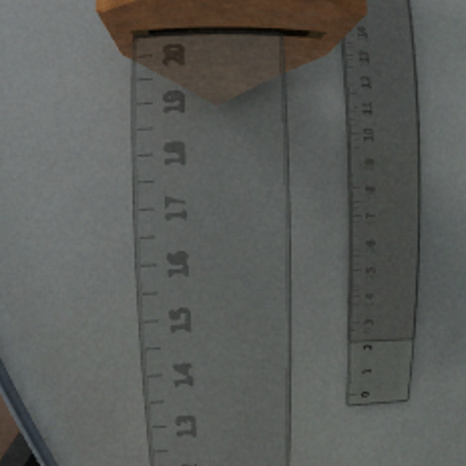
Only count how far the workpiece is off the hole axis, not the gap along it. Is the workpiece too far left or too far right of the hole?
left
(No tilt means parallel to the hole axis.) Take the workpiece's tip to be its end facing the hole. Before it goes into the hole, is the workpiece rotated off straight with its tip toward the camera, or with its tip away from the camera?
It's rotated with its tip away from the camera.
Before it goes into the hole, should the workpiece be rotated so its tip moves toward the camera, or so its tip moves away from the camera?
It should be rotated so its tip moves toward the camera.
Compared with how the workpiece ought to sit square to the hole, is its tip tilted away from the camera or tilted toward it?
Away from the camera
